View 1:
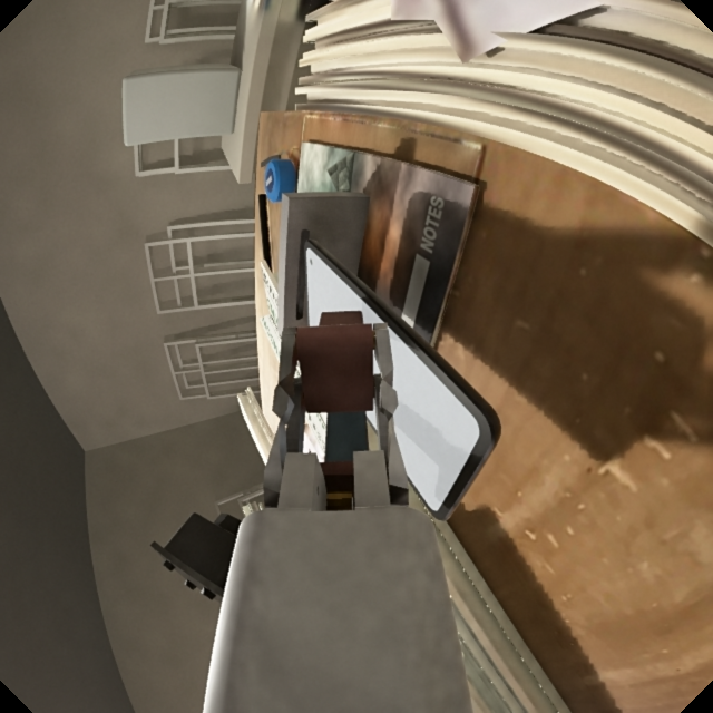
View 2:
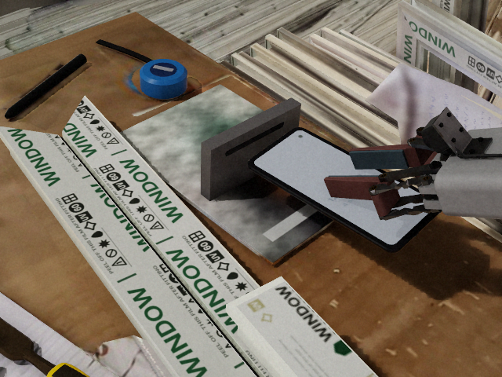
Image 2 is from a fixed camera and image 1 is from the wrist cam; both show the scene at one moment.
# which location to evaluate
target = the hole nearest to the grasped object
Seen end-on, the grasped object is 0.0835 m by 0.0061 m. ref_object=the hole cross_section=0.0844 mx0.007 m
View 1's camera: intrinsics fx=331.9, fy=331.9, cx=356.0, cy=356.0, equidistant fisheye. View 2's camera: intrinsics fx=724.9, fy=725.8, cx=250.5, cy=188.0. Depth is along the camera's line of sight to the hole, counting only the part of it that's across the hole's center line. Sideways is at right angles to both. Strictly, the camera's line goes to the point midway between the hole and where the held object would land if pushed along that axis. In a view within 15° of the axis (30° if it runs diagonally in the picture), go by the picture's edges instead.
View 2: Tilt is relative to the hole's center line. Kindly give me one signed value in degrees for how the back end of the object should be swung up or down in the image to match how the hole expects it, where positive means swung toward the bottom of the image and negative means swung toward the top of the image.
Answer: +4°

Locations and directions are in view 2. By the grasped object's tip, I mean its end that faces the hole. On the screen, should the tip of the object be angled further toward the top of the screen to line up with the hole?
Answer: Yes

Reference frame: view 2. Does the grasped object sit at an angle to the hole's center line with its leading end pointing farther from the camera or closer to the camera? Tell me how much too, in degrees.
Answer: 0°

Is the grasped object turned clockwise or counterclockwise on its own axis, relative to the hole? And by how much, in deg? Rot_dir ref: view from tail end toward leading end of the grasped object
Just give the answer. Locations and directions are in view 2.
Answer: counterclockwise, 5°

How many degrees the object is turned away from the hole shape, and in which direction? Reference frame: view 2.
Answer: 5° counterclockwise
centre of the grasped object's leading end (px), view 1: (308, 286)
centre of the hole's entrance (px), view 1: (301, 277)
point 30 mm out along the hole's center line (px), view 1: (316, 295)
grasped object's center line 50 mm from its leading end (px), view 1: (335, 319)
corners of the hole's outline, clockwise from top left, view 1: (301, 229), (309, 228), (302, 319), (295, 320)
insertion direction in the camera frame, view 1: [-0.49, -0.62, 0.62]
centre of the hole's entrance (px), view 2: (255, 138)
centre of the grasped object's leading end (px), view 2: (271, 145)
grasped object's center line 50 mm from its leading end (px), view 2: (308, 166)
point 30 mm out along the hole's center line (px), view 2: (275, 152)
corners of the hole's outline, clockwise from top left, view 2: (225, 151), (284, 121), (283, 126), (225, 157)
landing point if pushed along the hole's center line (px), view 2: (257, 135)
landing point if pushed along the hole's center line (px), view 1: (299, 274)
